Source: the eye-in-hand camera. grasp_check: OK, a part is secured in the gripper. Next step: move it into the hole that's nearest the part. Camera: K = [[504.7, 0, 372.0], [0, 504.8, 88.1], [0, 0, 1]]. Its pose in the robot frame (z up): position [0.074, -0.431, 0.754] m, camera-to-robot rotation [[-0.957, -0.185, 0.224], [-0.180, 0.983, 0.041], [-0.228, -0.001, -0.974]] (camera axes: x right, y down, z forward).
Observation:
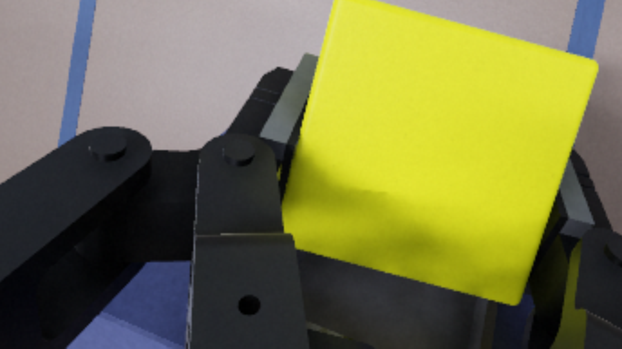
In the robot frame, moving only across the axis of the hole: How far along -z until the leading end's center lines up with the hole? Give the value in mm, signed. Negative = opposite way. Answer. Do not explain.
4.7
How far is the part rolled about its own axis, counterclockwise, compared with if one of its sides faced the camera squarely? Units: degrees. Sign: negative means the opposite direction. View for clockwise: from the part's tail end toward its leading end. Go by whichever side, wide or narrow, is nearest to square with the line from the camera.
8
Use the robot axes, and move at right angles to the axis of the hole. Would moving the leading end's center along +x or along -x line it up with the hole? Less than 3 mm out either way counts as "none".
none
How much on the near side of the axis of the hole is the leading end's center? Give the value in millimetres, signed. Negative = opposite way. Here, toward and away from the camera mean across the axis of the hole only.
5.4
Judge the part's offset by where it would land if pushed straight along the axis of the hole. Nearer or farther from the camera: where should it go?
farther
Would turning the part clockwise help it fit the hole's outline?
Yes.
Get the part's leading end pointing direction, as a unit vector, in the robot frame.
[0.10, 0.99, -0.08]
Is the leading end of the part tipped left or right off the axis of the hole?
left
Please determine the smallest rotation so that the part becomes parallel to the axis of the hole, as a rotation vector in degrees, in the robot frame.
[-22, 2, 2]
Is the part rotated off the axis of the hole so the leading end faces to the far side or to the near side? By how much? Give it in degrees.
near side, 22°
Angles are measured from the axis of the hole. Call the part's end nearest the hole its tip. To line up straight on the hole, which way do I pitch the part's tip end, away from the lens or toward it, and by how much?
Away from the lens, 22°
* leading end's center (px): [393, 224]
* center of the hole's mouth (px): [386, 246]
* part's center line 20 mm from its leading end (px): [416, 145]
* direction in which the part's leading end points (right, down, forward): [-0.26, 0.96, 0.14]
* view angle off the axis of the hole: 44°
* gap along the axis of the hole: 13.2 mm
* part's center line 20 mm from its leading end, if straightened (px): [405, 157]
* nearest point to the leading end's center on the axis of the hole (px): [393, 208]
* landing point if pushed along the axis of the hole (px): [386, 263]
